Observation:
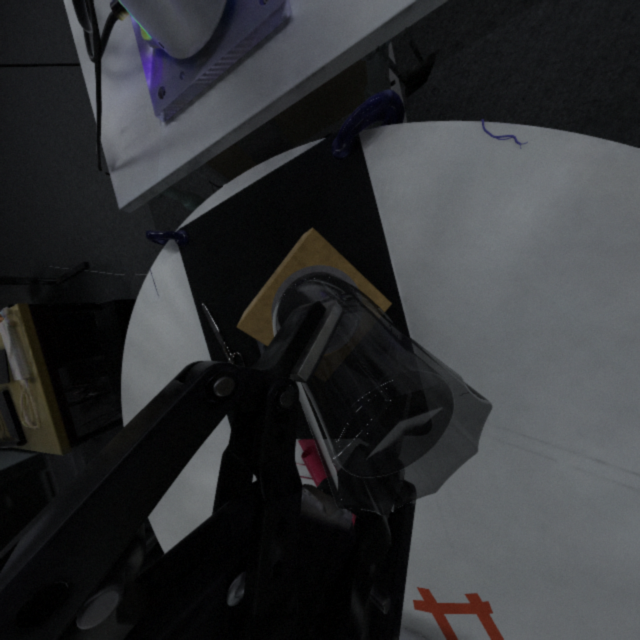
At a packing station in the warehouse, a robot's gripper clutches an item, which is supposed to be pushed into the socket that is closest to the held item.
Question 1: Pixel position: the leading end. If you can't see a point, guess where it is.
(319, 320)
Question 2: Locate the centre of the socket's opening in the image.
(319, 313)
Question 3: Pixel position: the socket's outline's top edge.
(319, 271)
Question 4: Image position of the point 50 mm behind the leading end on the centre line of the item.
(339, 349)
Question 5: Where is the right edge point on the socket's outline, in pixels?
(357, 311)
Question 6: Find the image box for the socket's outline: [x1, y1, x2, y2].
[278, 272, 357, 350]
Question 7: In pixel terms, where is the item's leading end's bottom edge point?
(318, 359)
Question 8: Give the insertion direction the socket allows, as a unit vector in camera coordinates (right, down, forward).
[-0.22, -0.29, 0.93]
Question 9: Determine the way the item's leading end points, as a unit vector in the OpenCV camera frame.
[-0.27, -0.36, 0.89]
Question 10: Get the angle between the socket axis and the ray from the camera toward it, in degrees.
20°
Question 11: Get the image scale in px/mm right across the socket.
1.0
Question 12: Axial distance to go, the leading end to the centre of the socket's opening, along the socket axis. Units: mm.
Unclear at this size: probably 9 to 30 mm. A closer look would help.
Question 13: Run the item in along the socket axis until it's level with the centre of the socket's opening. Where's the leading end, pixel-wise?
(313, 312)
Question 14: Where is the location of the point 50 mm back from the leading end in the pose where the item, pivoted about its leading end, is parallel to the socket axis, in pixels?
(336, 344)
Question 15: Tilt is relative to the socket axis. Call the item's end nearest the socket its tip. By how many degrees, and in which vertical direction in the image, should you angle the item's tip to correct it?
4° down
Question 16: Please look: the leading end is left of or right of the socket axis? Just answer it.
left
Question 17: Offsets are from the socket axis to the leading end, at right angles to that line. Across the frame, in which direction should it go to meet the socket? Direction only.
right
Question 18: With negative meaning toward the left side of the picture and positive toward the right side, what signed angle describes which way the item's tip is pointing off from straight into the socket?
-3°
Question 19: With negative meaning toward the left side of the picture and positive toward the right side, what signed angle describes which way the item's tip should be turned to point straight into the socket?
+3°
